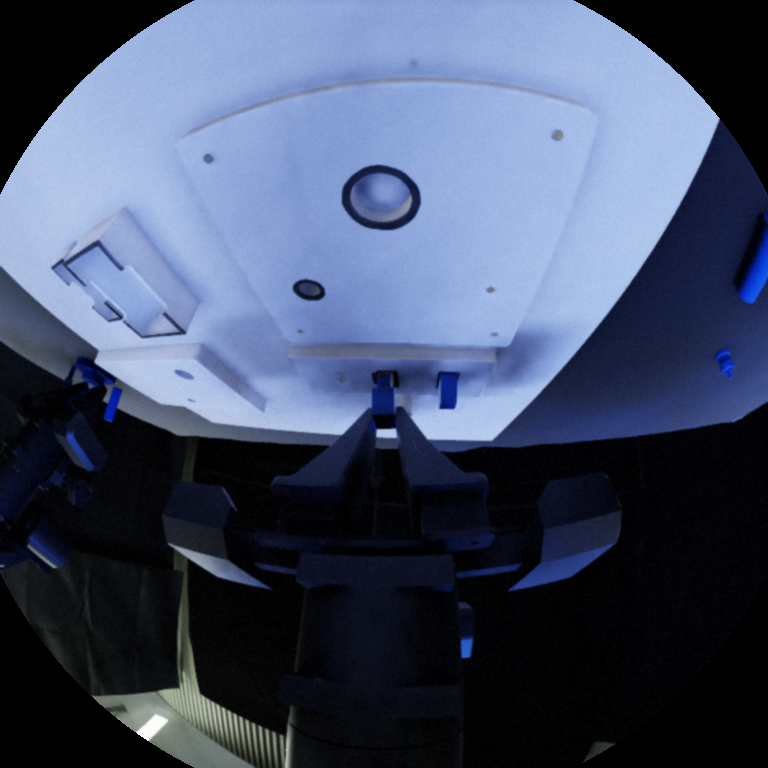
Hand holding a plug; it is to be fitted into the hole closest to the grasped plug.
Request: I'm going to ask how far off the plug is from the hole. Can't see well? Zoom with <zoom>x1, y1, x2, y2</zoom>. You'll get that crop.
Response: <zoom>340, 340, 440, 440</zoom>
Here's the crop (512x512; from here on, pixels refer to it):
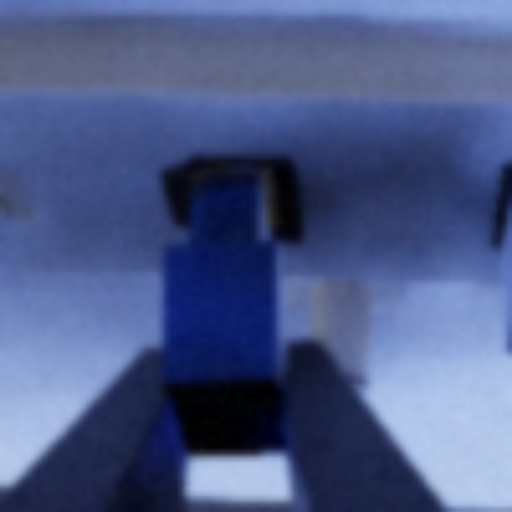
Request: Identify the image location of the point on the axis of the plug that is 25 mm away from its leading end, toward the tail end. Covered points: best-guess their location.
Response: [230, 407]
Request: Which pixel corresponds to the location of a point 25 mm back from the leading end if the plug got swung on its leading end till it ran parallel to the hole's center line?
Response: [214, 415]
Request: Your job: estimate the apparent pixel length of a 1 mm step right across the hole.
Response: 8.5
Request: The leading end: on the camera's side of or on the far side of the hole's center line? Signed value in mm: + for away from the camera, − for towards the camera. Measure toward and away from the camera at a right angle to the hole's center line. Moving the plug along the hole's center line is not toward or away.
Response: -1.9
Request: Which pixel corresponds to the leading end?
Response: [231, 209]
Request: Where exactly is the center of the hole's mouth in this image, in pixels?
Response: [236, 201]
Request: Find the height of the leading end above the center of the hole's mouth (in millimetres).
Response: 2.0 mm
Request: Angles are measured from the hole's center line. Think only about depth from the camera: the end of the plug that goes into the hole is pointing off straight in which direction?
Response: Away from the camera
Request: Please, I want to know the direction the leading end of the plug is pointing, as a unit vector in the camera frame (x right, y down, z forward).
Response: [0.00, -0.86, 0.51]
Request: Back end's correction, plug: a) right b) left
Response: b
